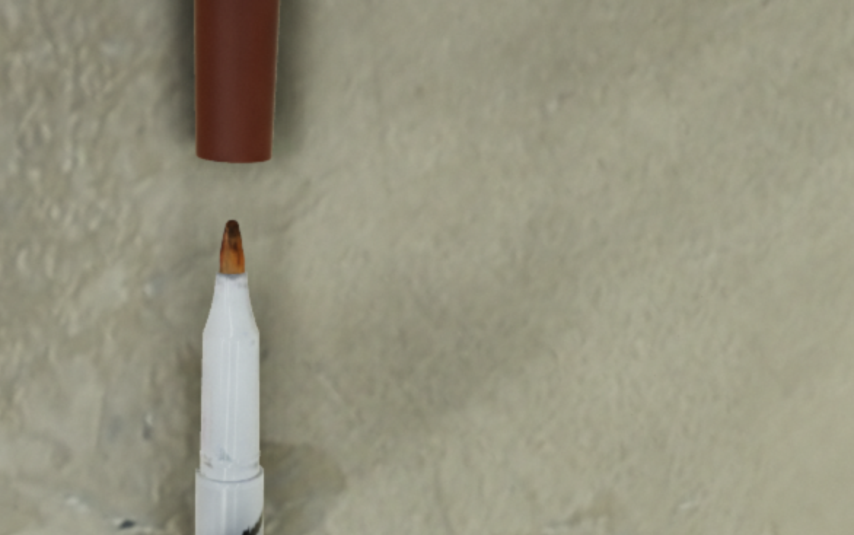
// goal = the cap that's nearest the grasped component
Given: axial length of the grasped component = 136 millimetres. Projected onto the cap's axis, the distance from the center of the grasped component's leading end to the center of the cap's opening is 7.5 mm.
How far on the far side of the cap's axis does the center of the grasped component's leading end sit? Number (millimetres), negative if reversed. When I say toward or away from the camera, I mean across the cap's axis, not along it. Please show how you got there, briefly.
Leading end at [232, 219], cap at [233, 156]
Gap along the axis ≈ 7.5 mm
Pushed straight in, it lands at [233, 165]
Its miss has a component of 8.8 px towards the camera
Scale that way ≈ 1.19 px/mm
Offset = 8.8 / 1.19 = 7.4 mm
So: -7.4
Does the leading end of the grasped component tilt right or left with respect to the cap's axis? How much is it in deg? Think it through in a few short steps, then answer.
Leading end at [232, 219]
30 mm back along its center line: [230, 428]
If it were straight, that would be at [227, 419]
The difference has a component of 2.5 px right
At about 6.89 px/mm, that's 2.5 / 6.89 = 0.4 mm
Its back end leans asin(0.4 / 30) = 1° that way, so its leading end points left
So: Left, 1°
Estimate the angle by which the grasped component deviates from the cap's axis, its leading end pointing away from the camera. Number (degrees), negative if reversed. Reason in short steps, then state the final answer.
Leading end at [232, 219]
30 mm back along its center line: [230, 428]
If it were straight, that would be at [227, 419]
The difference has a component of 9.6 px towards the camera
At about 2.9 px/mm, that's 9.6 / 2.9 = 3.3 mm
Its back end leans asin(3.3 / 30) = 6° that way, so its leading end points away from the camera
So: 6
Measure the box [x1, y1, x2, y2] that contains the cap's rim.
[200, 151, 266, 162]
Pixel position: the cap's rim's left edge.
[200, 155]
